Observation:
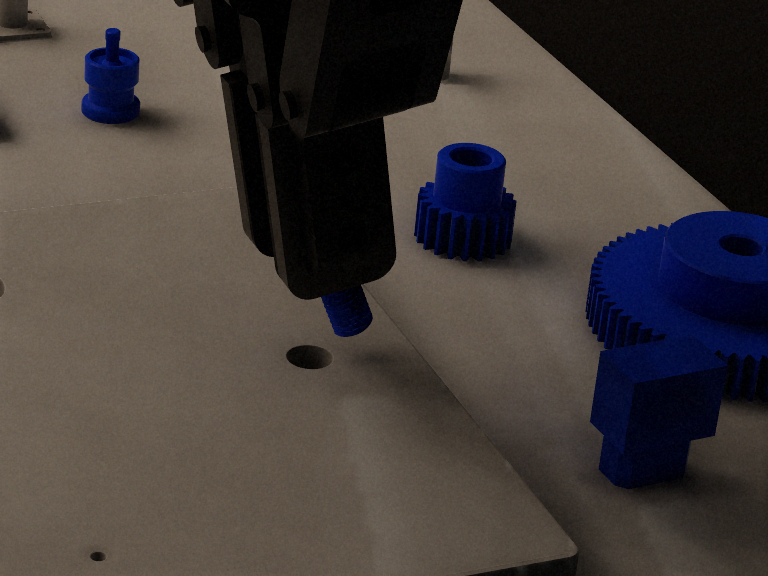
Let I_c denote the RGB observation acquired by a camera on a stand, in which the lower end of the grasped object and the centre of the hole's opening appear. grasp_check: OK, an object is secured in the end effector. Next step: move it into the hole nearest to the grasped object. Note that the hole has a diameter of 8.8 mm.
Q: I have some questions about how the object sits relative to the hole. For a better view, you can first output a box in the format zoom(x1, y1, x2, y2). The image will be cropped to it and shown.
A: zoom(270, 230, 460, 420)
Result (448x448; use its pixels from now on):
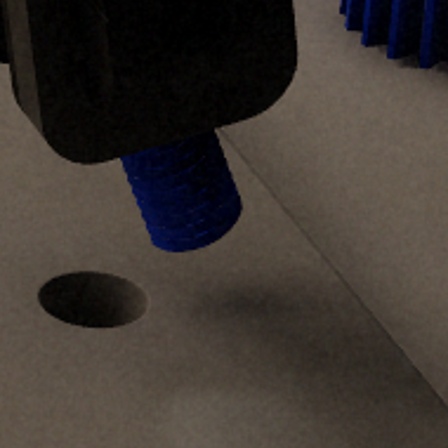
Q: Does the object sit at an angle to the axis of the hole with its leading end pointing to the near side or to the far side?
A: Far side
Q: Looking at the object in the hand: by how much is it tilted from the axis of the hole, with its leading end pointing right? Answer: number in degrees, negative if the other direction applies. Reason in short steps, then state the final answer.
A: Leading end at (196, 221)
10 mm back along its center line: (161, 127)
If it were straight, that would be at (206, 116)
The difference has a component of 43.7 px left
At about 12.15 px/mm, that's 43.7 / 12.15 = 3.6 mm
Its tail end leans asin(3.6 / 10) = 21° that way, so its leading end points right
Answer: 21
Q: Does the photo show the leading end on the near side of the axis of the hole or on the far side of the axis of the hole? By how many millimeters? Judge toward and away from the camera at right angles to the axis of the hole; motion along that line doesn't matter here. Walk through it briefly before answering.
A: Leading end at (196, 221), hole at (93, 298)
Gap along the axis ≈ 6.1 mm
Pushed straight in, it lands at (191, 285)
Its miss has a component of 21.4 px to the far side
Scale that way ≈ 6.02 px/mm
Offset = 21.4 / 6.02 = 3.6 mm
Answer: Far side, 3.6 mm
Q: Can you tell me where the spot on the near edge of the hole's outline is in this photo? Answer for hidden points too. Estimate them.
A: (91, 326)
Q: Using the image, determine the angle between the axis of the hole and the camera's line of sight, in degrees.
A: 60 deg
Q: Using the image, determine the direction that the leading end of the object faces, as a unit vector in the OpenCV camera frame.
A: [0.28, 0.78, 0.56]
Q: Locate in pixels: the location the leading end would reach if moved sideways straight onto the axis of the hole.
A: (99, 234)
